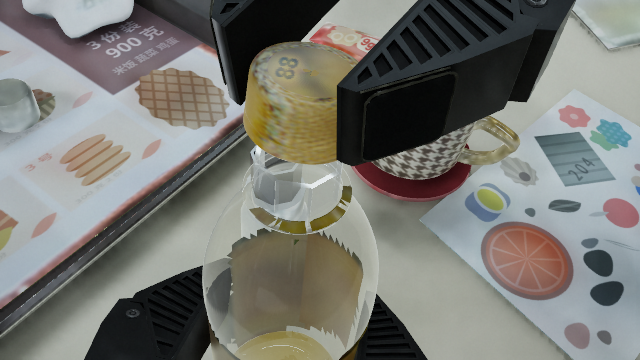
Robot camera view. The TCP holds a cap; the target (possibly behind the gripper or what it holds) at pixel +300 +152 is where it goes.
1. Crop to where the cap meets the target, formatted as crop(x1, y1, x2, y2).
crop(190, 20, 380, 210)
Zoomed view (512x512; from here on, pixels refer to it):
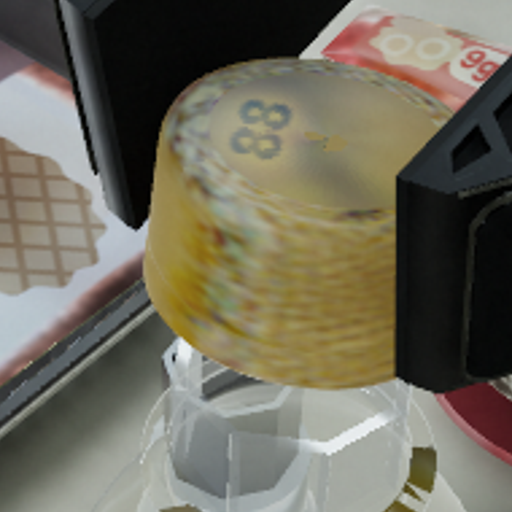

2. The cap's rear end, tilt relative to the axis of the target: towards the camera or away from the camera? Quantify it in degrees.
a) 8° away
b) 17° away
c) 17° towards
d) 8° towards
a

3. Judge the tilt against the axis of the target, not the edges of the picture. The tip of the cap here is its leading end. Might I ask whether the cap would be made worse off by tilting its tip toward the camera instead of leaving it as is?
Yes

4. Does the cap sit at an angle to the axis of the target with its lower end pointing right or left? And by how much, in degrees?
Left, 4°

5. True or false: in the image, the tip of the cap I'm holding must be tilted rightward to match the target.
True

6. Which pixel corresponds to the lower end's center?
(304, 286)

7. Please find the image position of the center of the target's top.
(296, 356)

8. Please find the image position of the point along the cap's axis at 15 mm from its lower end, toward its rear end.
(327, 154)

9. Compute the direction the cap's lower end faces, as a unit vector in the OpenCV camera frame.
[-0.16, 0.73, 0.66]

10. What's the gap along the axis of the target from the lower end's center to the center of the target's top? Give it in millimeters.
10 mm

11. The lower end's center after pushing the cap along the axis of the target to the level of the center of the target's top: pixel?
(298, 354)
